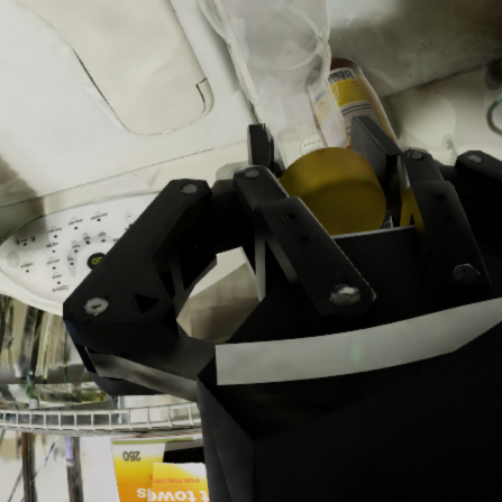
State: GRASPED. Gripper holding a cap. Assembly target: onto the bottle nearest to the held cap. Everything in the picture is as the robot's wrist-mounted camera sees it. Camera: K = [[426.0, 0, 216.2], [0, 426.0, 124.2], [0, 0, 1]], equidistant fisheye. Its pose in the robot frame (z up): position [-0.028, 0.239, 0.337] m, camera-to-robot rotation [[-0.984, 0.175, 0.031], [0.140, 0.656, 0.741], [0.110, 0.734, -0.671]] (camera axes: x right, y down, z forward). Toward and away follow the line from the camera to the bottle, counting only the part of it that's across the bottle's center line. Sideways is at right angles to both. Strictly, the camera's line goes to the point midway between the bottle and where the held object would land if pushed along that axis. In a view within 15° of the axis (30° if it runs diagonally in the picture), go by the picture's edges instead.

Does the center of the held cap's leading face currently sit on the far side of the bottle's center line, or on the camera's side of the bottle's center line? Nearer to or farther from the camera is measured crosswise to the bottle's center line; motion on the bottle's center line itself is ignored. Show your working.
Leading end at (325, 188), bottle at (309, 139)
Gap along the axis ≈ 17.4 mm
Pushed straight on, it lands at (313, 149)
Its miss has a component of 10.3 px away from the camera
Scale that way ≈ 1.64 px/mm
Offset = 10.3 / 1.64 = 6.3 mm
Final answer: far side

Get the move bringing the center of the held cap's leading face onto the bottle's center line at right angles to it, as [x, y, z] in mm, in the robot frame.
[1.7, -6.1, 0.0]

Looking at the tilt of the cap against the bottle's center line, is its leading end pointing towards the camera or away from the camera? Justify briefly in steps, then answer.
Leading end at (325, 188)
10 mm back along its center line: (332, 207)
If it were straight, that would be at (333, 212)
The difference has a component of 4.2 px towards the camera
At about 1.38 px/mm, that's 4.2 / 1.38 = 3.0 mm
Its rear end leans asin(3.0 / 10) = 17° that way, so its leading end points away from the camera
Final answer: away

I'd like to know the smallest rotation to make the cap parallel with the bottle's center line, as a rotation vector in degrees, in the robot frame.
[-17, -2, 0]

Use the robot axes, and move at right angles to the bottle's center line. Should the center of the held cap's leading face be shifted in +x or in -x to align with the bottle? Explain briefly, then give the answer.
Move right ≈ -0.3 mm, along [-0.98, -0.22, 0.00]
Move away from the camera ≈ -6.3 mm, along [-0.22, 0.98, 0.00]
x: -0.3 × -0.98 + -6.3 × -0.22 = 1.7 mm
Final answer: +x
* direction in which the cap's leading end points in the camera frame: [-0.02, -0.51, 0.86]
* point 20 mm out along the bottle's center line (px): (323, 185)
